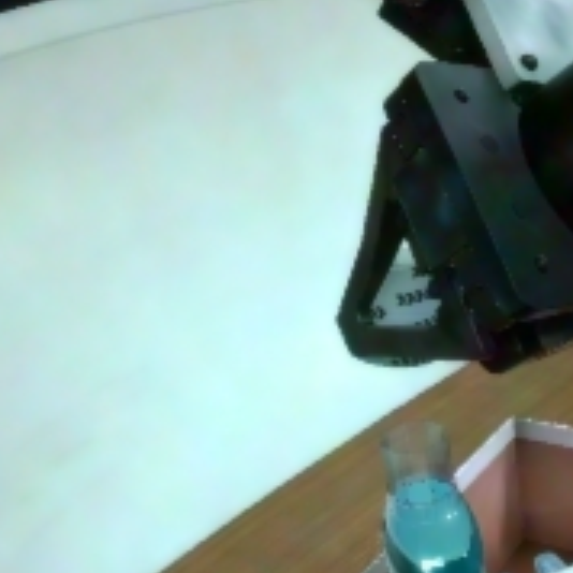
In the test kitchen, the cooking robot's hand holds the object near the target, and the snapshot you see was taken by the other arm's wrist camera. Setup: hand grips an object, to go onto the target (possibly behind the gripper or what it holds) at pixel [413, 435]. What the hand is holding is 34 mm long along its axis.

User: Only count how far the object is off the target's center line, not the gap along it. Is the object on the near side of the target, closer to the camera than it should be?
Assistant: Yes

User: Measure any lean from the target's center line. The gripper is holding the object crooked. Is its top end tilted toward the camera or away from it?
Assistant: away

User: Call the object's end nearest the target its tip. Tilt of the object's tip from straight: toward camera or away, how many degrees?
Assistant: Toward, 5.2°

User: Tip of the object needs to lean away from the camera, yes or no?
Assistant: Yes

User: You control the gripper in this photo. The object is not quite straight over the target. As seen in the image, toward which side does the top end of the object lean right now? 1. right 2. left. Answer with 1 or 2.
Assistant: 1
